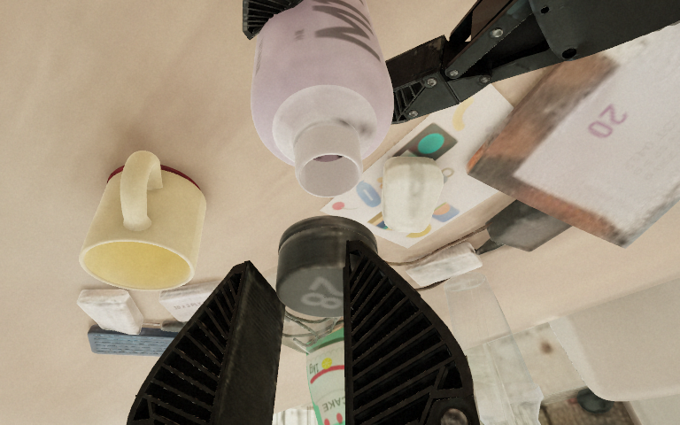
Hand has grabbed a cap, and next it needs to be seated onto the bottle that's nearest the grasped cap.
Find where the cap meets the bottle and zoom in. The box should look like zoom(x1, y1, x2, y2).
zoom(220, 100, 430, 310)
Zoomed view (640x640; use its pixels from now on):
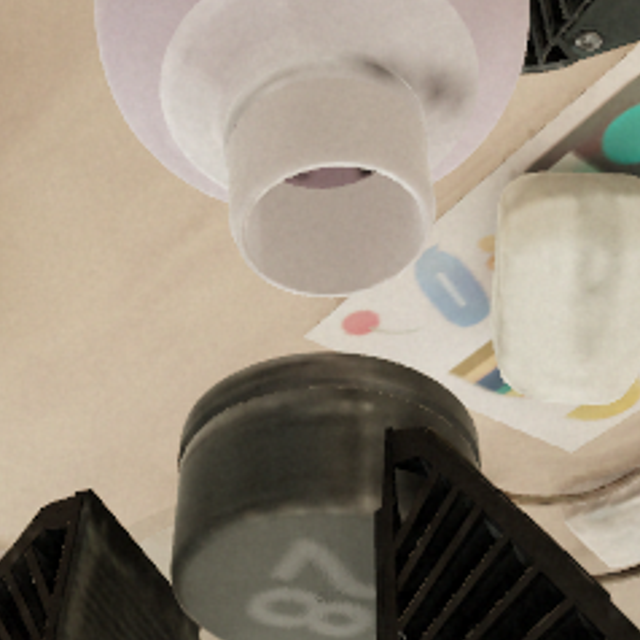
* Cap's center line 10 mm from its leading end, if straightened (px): [337, 533]
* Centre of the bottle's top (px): [334, 232]
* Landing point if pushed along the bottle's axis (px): [313, 232]
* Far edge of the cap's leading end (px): [337, 529]
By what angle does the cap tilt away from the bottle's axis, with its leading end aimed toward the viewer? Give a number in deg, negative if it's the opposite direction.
-4
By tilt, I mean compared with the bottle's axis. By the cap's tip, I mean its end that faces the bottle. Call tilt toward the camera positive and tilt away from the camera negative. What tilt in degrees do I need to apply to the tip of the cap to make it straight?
+4°
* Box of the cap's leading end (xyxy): [181, 348, 478, 529]
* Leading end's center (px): [330, 447]
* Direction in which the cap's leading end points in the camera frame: [-0.01, -0.74, 0.67]
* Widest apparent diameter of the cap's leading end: 298 px
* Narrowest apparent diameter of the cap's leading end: 180 px
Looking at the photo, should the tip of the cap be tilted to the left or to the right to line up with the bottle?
To the left.
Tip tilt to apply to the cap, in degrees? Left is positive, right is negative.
+4°
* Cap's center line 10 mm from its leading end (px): [328, 530]
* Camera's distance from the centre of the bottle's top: 13.4 cm
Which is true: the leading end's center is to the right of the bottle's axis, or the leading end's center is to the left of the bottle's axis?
Left
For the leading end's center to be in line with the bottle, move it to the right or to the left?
Right
